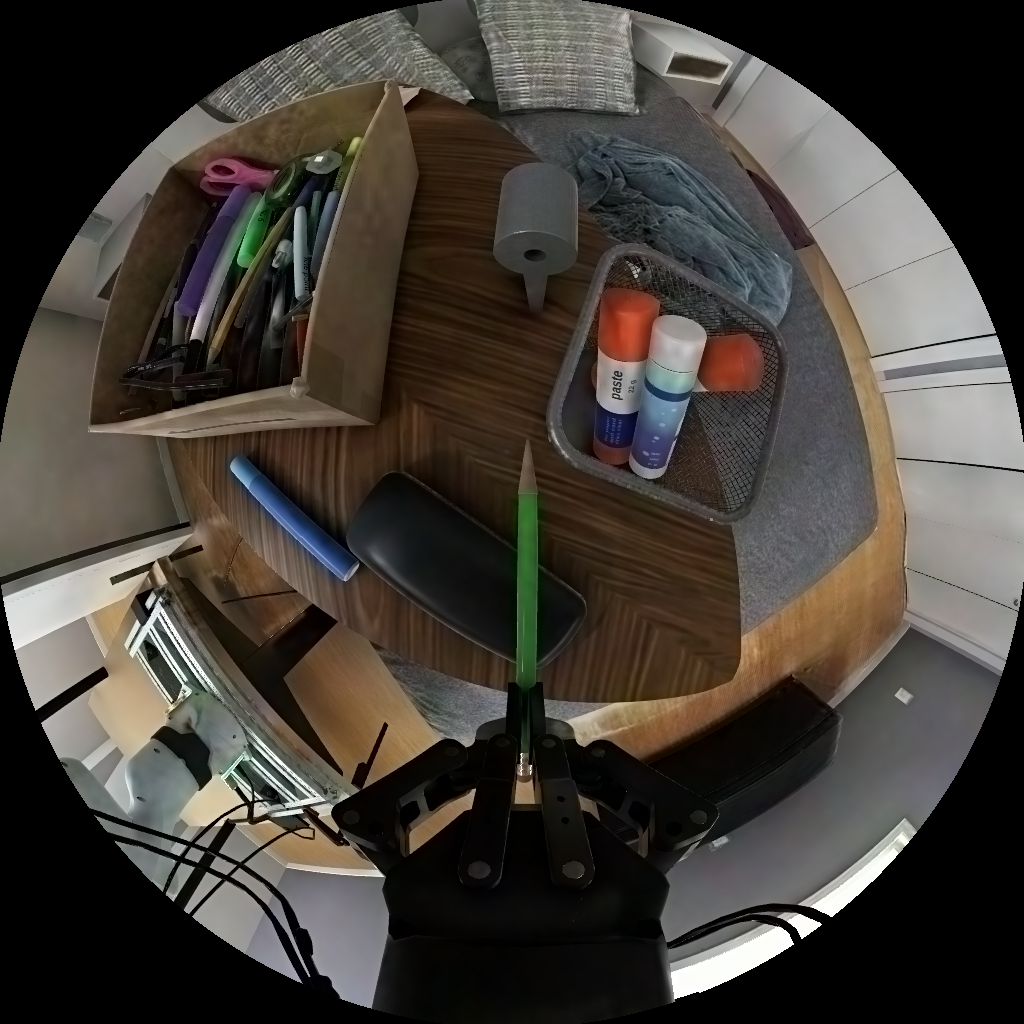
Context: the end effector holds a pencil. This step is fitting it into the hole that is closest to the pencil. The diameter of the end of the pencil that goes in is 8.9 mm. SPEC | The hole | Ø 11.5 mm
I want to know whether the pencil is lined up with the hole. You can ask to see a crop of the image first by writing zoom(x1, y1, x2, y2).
zoom(340, 220, 750, 630)
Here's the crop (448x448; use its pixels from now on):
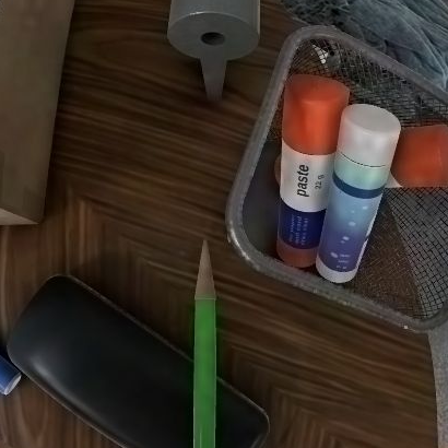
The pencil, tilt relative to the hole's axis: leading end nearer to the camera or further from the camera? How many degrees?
further, 7 degrees
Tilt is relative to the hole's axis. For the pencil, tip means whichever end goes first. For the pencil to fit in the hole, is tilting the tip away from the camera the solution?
No
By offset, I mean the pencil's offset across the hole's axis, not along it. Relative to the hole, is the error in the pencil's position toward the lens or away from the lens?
Away from the lens
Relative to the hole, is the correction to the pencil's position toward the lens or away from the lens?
Toward the lens
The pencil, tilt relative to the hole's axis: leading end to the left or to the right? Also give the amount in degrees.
left, 4 degrees
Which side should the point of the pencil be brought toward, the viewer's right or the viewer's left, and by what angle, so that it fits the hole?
The viewer's right, 4°
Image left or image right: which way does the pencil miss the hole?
Image right
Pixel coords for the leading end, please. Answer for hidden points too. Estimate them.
(205, 239)
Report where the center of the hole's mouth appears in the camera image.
(213, 38)
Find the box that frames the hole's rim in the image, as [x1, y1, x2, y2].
[200, 32, 225, 45]
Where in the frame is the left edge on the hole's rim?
(200, 38)
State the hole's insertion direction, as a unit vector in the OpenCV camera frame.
[0.07, -0.99, -0.11]
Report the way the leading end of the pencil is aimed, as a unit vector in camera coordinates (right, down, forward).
[0.00, -1.00, 0.00]
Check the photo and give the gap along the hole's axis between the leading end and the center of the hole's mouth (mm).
95.7 mm
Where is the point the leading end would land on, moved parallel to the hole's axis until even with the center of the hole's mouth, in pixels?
(218, 43)
